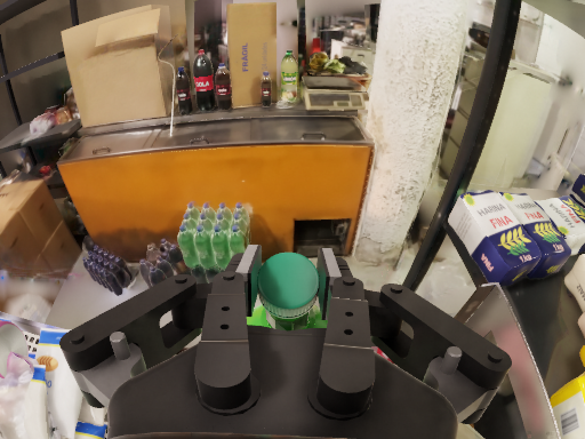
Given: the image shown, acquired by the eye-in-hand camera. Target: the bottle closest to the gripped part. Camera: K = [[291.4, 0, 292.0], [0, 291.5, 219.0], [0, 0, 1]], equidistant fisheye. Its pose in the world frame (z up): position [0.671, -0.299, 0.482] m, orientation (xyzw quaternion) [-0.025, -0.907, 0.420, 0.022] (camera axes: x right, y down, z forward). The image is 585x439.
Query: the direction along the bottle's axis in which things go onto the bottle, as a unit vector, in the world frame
[0.00, 0.00, -1.00]
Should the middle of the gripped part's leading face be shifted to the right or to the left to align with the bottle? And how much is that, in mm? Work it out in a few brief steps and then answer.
Lower end at x=288, y=290, bottle at x=288, y=304
Gap along the axis ≈ 12.9 mm
Pushed straight on, it lands at x=287, y=303
Its miss has a component of 0.5 px to the left
Scale that way ≈ 1.78 px/mm
Offset = 0.5 / 1.78 = 0.3 mm
Answer: 0.3 mm right
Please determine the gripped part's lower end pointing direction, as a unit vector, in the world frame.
[-0.01, -0.27, -0.96]
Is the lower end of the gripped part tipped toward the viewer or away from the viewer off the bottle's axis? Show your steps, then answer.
Lower end at x=288, y=290
10 mm back along its center line: x=288, y=283
If it were straight, that would be at x=288, y=279
The difference has a component of 4.2 px toward the viewer
At about 1.57 px/mm, that's 4.2 / 1.57 = 2.7 mm
Its rear end leans asin(2.7 / 10) = 16° that way, so its lower end points away from the viewer
Answer: away
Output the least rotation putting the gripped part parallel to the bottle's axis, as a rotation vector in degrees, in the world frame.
[16, 0, 0]
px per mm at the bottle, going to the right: 1.8
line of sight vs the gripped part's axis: 20°
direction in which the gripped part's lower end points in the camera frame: [-0.03, 0.56, 0.83]
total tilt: 16°
